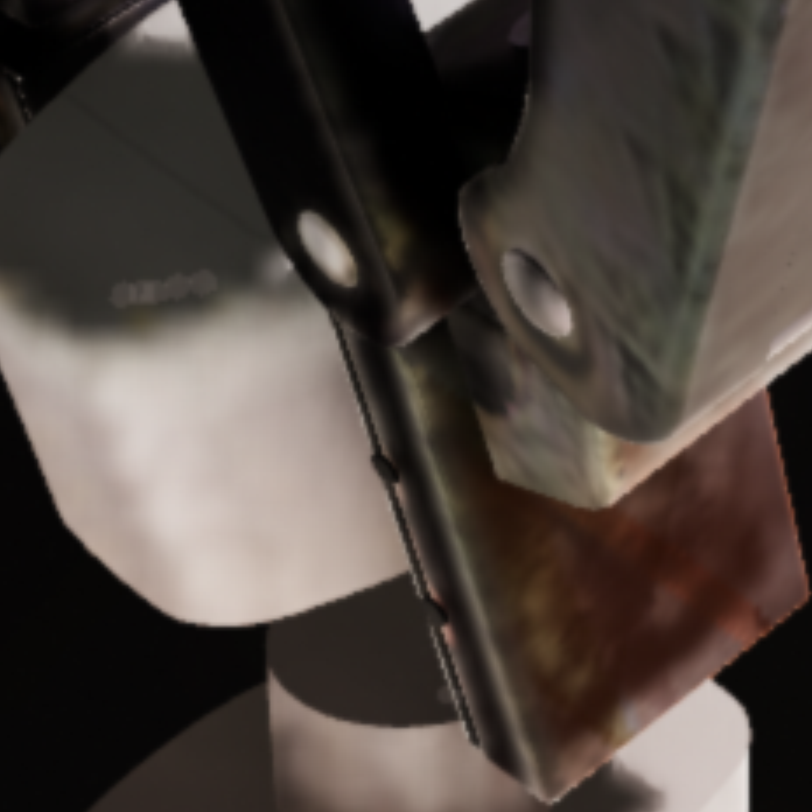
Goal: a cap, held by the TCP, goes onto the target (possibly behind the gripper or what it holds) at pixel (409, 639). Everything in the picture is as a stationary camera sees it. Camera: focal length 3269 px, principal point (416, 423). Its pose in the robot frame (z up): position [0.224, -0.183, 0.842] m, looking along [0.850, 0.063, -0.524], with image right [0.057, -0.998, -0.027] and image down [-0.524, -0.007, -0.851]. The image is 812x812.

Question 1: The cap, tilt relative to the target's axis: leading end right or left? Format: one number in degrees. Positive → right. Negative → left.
11
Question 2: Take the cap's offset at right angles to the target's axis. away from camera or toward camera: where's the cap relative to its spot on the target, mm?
away from camera, 1.5 mm
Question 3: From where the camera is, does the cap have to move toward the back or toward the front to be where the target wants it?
front
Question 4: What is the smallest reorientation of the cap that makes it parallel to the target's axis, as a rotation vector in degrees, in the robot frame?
[10, 11, 0]
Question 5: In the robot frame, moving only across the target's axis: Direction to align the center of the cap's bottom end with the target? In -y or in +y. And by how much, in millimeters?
+y, 1.0 mm
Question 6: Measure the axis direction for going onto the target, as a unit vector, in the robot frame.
[0.00, 0.00, -1.00]
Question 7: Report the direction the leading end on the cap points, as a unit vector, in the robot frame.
[0.19, -0.18, -0.96]
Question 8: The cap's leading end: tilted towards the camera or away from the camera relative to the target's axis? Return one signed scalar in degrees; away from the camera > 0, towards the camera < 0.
11
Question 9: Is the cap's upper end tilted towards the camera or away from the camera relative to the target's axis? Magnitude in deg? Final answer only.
towards, 11°
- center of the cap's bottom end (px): (418, 361)
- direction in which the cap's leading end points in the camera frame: [0.22, 0.72, 0.66]
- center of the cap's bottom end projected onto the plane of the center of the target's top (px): (426, 624)
